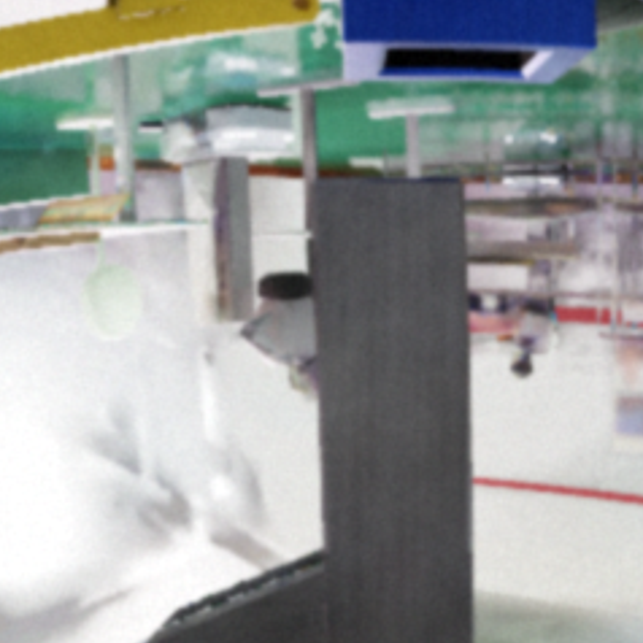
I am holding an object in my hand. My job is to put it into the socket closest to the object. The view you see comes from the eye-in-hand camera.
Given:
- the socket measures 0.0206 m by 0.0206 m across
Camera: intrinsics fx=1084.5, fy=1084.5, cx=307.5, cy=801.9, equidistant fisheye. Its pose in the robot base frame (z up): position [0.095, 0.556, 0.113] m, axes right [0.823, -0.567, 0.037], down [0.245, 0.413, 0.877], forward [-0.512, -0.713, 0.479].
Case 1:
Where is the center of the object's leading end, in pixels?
(383, 192)
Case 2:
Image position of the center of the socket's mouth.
(459, 63)
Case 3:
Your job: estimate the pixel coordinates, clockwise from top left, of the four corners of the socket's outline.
(385, 49), (548, 52), (523, 77), (379, 75)
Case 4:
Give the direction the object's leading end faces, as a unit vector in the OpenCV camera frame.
[-0.04, -0.94, -0.34]
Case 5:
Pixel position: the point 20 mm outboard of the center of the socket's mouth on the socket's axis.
(462, 197)
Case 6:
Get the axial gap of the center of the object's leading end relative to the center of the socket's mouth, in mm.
19.4
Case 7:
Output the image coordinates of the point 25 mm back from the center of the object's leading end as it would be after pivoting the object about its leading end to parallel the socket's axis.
(388, 365)
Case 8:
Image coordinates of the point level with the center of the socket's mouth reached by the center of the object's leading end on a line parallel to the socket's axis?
(379, 59)
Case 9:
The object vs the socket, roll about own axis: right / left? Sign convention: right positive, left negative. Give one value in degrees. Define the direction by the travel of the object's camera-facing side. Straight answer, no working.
0.6
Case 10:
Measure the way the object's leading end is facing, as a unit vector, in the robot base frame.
[-0.08, -0.12, -0.99]
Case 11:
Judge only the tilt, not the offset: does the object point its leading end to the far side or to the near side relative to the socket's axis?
far side
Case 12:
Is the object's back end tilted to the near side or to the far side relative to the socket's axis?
near side
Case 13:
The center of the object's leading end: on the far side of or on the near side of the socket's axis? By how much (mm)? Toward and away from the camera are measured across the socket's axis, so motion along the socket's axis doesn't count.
Can't tell exactly from this view: probably between 10.0 mm to the near side and 0.0 mm. A closer look or another angle would help.
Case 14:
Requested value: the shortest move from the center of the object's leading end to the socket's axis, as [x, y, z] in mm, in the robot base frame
[7.9, -8.3, 0.0]
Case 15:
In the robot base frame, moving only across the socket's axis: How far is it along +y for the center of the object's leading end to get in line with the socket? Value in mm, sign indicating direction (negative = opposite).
-8.3
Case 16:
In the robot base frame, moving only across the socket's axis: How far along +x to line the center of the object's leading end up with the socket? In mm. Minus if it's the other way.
7.9
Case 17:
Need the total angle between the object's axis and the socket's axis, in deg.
8.6
